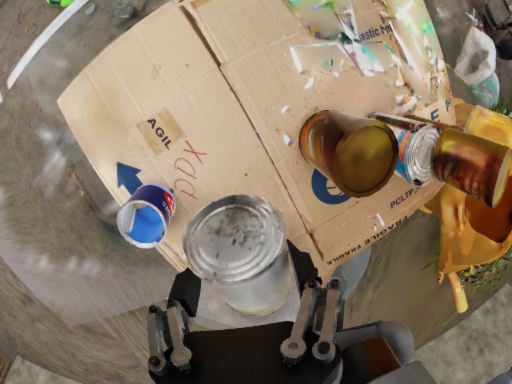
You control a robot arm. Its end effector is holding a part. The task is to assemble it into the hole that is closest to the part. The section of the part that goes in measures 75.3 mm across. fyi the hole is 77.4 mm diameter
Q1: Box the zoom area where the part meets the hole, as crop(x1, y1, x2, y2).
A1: crop(180, 190, 350, 360)
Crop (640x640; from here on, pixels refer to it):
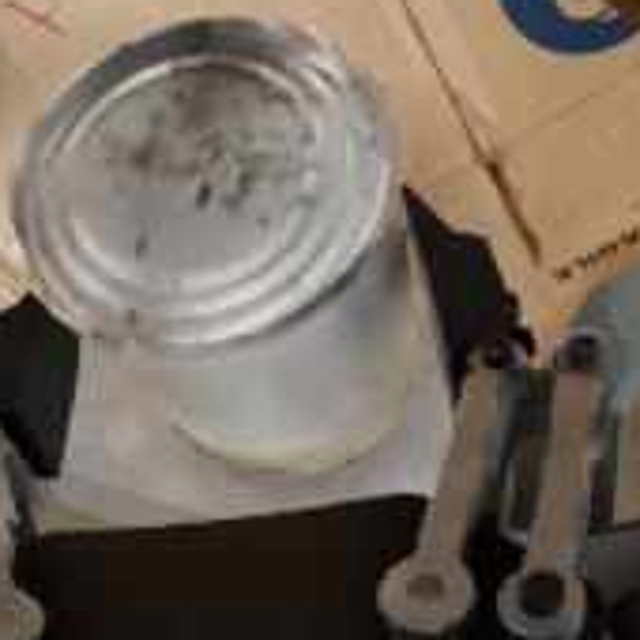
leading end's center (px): [285, 348]
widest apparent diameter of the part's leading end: 272 px
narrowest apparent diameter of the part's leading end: 240 px
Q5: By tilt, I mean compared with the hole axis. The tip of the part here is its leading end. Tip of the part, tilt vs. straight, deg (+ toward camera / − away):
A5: -6.9°
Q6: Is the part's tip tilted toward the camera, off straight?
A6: No.
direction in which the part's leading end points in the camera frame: [0.16, 0.68, 0.71]
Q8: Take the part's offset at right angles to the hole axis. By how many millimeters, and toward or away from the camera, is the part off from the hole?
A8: 8.3 mm toward the camera.
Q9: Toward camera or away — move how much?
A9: 8.3 mm away from the camera.
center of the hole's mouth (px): [280, 364]
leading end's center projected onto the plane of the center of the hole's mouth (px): [276, 387]
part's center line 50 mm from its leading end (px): [249, 271]
